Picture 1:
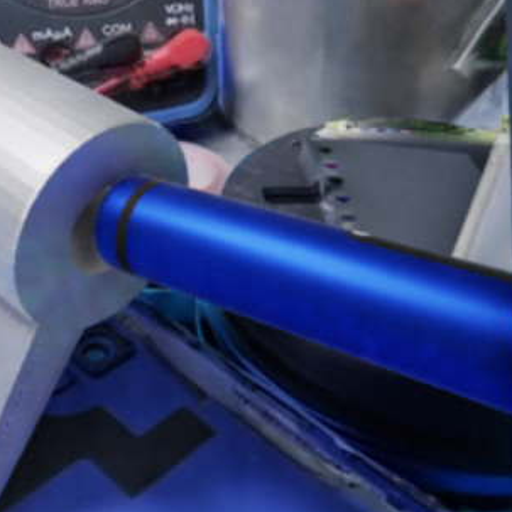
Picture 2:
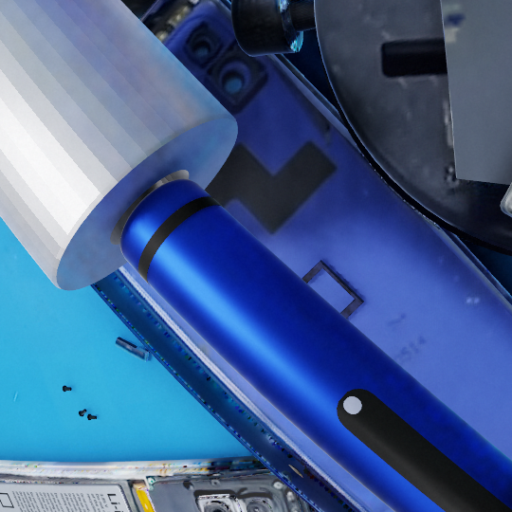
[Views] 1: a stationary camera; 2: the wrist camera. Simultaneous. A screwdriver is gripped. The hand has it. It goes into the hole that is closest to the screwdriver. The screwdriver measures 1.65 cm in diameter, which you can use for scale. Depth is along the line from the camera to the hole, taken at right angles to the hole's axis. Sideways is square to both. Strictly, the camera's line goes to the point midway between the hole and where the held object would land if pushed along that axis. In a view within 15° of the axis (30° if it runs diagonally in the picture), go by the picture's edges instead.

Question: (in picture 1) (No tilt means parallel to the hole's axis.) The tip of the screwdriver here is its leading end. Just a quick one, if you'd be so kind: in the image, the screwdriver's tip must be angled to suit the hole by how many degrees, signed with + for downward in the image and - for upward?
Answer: -12°
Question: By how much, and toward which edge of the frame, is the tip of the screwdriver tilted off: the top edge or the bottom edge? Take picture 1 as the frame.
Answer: 12° toward the bottom edge
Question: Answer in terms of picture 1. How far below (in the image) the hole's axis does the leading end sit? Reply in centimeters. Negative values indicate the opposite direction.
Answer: -0.27
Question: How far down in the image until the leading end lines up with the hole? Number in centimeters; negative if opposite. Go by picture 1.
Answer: 0.27
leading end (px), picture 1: (121, 219)
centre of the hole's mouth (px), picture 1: (108, 229)
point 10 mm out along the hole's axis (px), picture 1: (148, 256)
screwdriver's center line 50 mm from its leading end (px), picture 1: (407, 309)
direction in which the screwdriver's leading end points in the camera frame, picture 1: [-0.74, -0.19, 0.64]
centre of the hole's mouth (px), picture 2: (150, 207)
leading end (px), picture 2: (154, 214)
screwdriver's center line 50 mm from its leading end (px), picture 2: (397, 438)
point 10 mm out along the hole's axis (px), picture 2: (190, 252)
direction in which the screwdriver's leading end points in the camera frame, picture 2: [-0.75, -0.64, 0.16]
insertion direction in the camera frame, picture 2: [-0.70, -0.72, -0.03]
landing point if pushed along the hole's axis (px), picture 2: (145, 204)
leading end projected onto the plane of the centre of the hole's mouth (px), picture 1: (113, 214)
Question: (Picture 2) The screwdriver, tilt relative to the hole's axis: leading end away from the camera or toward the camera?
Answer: away
